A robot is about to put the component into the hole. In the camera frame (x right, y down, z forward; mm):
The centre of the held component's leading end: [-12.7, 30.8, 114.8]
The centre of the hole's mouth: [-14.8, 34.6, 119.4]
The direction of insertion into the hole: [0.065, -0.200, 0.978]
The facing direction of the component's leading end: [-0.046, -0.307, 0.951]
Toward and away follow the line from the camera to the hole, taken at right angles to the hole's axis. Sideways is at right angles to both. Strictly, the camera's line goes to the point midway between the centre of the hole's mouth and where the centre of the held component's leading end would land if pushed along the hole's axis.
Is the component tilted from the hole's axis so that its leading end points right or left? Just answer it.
left

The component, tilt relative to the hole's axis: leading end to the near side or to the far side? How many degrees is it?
4° to the near side

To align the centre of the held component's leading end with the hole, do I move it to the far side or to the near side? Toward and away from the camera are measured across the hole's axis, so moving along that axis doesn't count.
far side

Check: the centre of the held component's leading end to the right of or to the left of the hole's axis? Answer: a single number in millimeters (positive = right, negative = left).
+0.6
